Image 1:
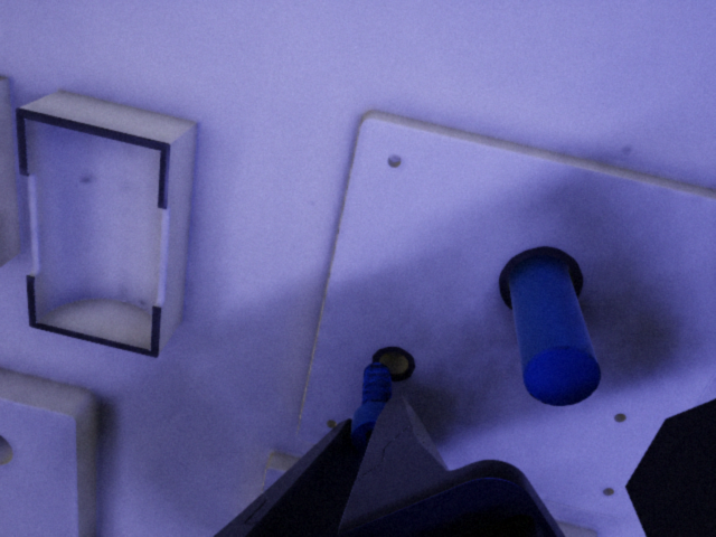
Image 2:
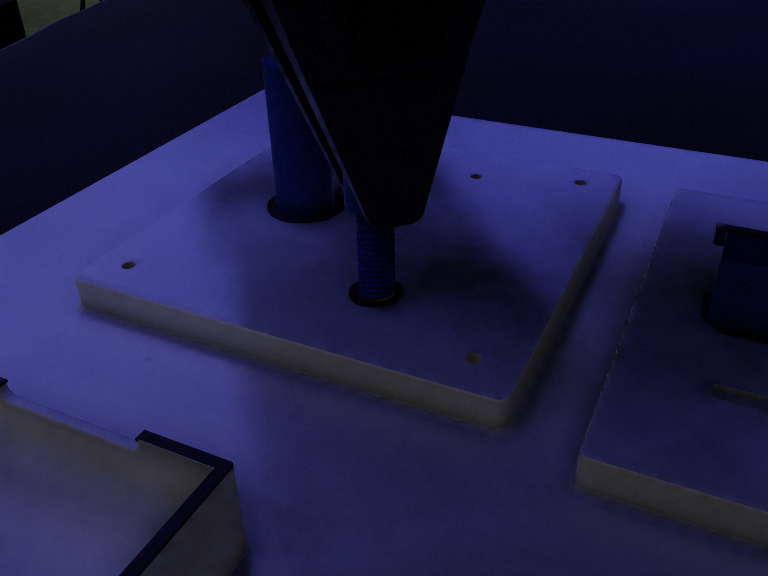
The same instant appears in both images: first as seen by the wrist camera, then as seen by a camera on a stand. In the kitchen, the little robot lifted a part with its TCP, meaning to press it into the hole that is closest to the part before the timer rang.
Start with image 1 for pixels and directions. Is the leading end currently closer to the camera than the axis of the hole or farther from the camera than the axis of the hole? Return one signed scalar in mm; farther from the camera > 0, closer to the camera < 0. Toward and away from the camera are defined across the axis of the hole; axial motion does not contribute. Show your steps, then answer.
Image 1: leading end at (377, 374), hole at (393, 364)
Image 2: leading end at (377, 290), hole at (375, 291)
Let g be the gap along the axis, d the offset away from image 1's camera, and s the offset to the right in image 1
s ≈ -4.2 mm
In image 1 it looks 3.5 mm out along the axis: 0.6 g + 0.8 d + 0.01 s = 3.5
In image 2 it looks 0.3 mm out along the axis: 0.84 g - 0.2 d + 0.51 s = 0.3
Solving: g = 3.4 mm, d = 1.9 mm
=> 1.9
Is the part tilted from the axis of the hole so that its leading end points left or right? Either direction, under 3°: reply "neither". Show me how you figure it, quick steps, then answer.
Leading end at (377, 374)
20 mm back along its center line: (376, 418)
If it were straight, that would be at (369, 419)
The difference has a component of 6.4 px right
At about 3.74 px/mm, that's 6.4 / 3.74 = 1.7 mm
Its tail end leans asin(1.7 / 20) = 5° that way, so its leading end points left
=> Left
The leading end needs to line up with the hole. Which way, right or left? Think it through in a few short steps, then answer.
Leading end at (377, 374), hole at (393, 364)
Gap along the axis ≈ 3.4 mm
Pushed straight in, it lands at (378, 367)
Its miss has a component of 14.2 px left
Scale that way ≈ 3.36 px/mm
Offset = 14.2 / 3.36 = 4.2 mm
=> Right
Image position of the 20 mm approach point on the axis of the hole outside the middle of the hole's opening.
(387, 408)
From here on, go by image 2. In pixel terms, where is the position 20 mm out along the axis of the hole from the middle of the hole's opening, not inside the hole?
(373, 214)
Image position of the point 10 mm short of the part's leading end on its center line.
(376, 249)
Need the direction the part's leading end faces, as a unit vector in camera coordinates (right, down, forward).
[0.02, 0.88, 0.47]
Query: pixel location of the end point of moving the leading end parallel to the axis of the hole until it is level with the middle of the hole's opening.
(377, 303)
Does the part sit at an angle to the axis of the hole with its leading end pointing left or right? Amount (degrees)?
0°
